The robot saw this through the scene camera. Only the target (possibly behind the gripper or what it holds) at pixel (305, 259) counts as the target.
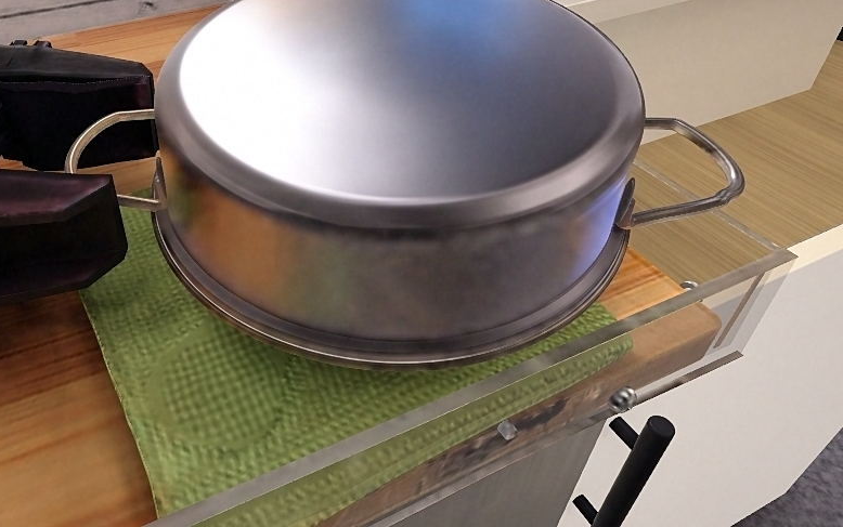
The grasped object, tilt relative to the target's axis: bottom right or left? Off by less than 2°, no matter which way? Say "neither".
neither
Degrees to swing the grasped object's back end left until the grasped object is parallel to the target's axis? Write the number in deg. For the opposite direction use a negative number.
-0.6
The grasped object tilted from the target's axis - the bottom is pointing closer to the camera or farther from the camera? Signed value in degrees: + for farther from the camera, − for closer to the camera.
5.3
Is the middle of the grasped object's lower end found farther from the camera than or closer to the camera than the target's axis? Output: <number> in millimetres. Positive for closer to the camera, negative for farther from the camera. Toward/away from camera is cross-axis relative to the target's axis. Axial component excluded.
0
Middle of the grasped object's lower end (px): (379, 174)
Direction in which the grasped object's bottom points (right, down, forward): [0.05, 0.74, 0.67]
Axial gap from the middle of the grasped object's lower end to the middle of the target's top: 26 mm
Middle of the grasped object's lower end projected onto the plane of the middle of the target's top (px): (373, 261)
